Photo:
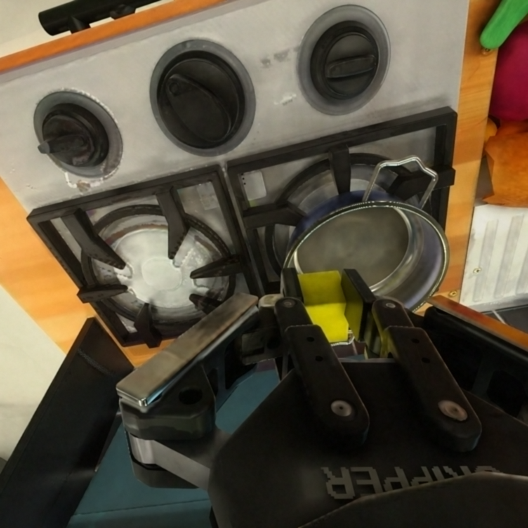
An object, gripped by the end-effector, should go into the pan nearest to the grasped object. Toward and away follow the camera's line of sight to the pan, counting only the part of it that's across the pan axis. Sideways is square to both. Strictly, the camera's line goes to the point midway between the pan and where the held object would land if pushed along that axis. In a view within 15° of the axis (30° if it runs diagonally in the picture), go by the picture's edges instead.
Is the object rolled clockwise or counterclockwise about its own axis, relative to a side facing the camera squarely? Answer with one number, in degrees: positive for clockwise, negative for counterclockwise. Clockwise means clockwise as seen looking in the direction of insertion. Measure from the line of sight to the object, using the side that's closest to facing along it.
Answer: 8
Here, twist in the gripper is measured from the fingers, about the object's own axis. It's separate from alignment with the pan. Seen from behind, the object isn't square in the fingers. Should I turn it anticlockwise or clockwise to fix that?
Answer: clockwise
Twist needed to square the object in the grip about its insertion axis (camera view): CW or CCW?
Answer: CW
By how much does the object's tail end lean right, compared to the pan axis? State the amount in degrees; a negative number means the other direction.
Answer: 1
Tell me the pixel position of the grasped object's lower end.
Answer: (313,291)
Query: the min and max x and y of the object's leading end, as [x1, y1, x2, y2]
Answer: [288, 269, 338, 311]
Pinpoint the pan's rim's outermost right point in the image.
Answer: (443,253)
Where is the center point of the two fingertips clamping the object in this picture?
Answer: (317,282)
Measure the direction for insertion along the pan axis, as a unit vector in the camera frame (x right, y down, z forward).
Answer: [-0.01, -0.58, 0.81]
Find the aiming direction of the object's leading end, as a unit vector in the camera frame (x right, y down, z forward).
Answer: [-0.02, -0.56, 0.83]
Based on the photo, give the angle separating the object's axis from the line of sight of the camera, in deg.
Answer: 40 degrees
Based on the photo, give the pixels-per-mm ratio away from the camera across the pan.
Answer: 1.2
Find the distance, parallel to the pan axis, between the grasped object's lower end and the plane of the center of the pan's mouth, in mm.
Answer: 4.3 mm
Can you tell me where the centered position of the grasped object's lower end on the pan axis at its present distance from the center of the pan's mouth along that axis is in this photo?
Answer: (365,281)
